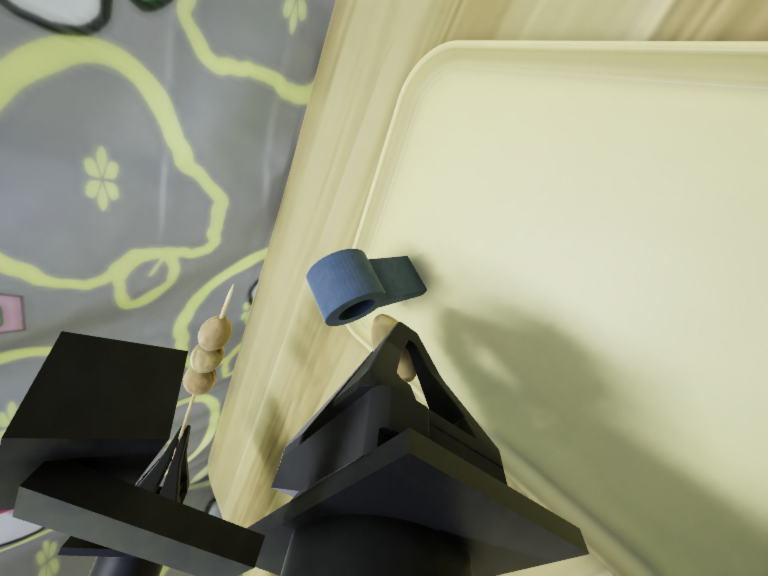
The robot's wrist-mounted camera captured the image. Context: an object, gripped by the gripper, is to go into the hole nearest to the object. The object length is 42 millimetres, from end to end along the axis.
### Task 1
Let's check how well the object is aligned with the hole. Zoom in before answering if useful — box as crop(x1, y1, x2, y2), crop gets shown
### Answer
crop(310, 230, 470, 390)
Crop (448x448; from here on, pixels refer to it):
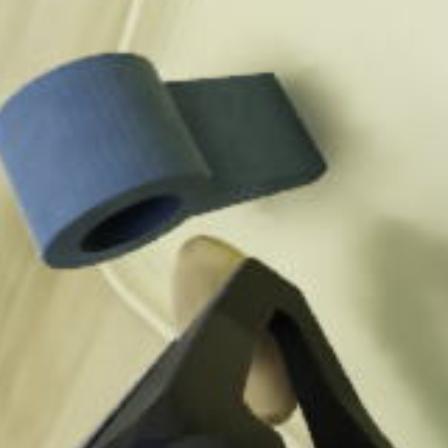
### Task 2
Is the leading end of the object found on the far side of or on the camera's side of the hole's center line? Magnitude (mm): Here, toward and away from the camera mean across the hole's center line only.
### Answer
3 mm to the camera's side
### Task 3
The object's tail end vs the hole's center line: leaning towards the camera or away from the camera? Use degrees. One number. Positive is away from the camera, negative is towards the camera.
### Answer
2
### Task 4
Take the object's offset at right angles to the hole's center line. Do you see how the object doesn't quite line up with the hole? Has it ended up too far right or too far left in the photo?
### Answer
It's ended up too far right.
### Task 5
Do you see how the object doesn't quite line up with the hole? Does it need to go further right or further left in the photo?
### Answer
It needs to go further left.
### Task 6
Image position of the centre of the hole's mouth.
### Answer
[130, 223]
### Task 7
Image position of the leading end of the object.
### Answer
[190, 238]
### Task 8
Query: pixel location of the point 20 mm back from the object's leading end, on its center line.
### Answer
[232, 322]
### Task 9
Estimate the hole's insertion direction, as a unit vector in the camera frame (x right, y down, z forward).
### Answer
[-0.44, -0.84, 0.33]
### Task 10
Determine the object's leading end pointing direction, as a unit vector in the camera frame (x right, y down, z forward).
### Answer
[-0.44, -0.85, 0.31]
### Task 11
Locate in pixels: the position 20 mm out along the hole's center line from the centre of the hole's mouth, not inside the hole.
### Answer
[168, 304]
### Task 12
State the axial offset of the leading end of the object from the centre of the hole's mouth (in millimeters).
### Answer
10
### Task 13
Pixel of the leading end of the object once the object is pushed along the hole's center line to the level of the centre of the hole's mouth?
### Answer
[171, 199]
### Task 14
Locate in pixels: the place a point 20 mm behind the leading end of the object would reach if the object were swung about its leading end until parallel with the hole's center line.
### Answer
[232, 322]
